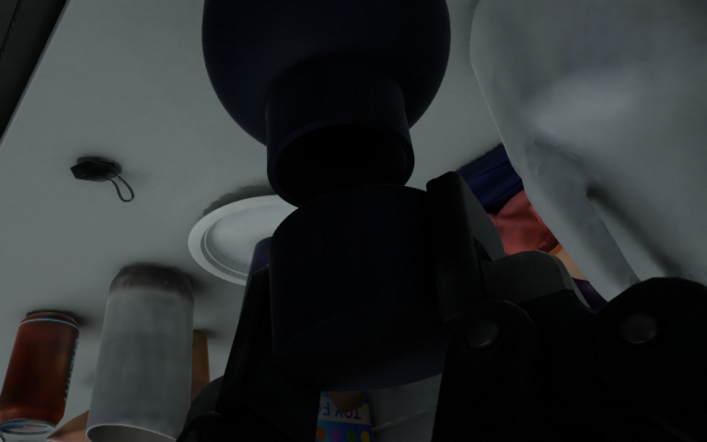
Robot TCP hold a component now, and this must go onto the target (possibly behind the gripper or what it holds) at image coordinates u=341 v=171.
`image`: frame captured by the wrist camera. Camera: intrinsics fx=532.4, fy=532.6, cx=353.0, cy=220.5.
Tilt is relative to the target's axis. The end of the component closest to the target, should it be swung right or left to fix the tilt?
It should be swung right.
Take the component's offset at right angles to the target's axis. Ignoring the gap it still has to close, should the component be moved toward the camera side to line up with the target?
No
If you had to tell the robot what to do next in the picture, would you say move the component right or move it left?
I'd say move it left.
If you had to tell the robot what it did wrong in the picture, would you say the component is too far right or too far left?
I'd say it's too far right.
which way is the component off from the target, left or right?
right
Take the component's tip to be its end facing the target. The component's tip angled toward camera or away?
away
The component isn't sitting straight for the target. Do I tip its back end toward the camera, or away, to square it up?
Away
